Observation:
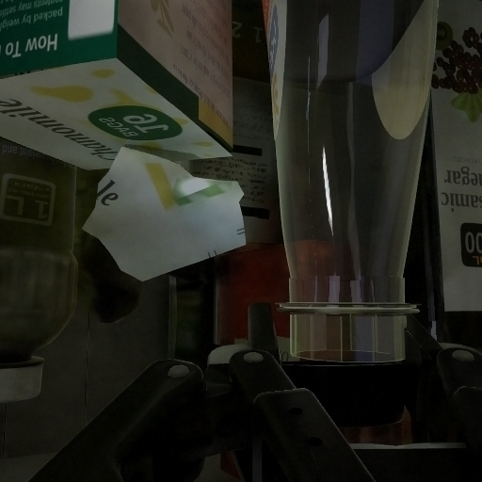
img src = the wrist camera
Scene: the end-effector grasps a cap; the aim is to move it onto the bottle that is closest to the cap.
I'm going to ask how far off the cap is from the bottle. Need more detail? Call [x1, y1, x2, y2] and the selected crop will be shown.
[210, 230, 450, 470]
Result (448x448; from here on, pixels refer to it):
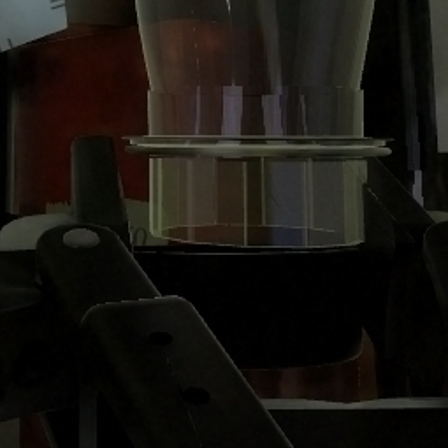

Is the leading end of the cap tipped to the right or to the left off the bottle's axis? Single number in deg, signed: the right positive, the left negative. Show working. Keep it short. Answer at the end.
Leading end at (230, 247)
10 mm back along its center line: (232, 311)
If it were straight, that would be at (230, 310)
The difference has a component of 2.0 px to the right
At about 6.28 px/mm, that's 2.0 / 6.28 = 0.3 mm
Its rear end leans asin(0.3 / 10) = 2° that way, so its leading end points to the left
Final answer: -2

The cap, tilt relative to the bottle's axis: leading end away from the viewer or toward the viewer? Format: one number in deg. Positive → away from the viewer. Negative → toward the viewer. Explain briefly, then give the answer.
Leading end at (230, 247)
10 mm back along its center line: (232, 311)
If it were straight, that would be at (230, 310)
The difference has a component of 0.9 px toward the viewer
At about 1.15 px/mm, that's 0.9 / 1.15 = 0.8 mm
Its rear end leans asin(0.8 / 10) = 5° that way, so its leading end points away from the viewer
Final answer: +5

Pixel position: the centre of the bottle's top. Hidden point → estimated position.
(255, 234)

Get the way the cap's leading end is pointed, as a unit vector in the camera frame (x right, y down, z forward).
[-0.01, -0.98, 0.20]

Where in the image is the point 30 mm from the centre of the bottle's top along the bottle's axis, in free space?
(257, 427)

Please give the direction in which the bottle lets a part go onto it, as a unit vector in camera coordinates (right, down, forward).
[0.01, -0.99, 0.12]

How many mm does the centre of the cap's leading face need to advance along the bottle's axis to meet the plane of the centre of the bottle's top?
2.2 mm

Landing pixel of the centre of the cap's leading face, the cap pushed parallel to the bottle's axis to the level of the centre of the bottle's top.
(229, 233)

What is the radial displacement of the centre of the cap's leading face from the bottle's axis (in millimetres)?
4.1
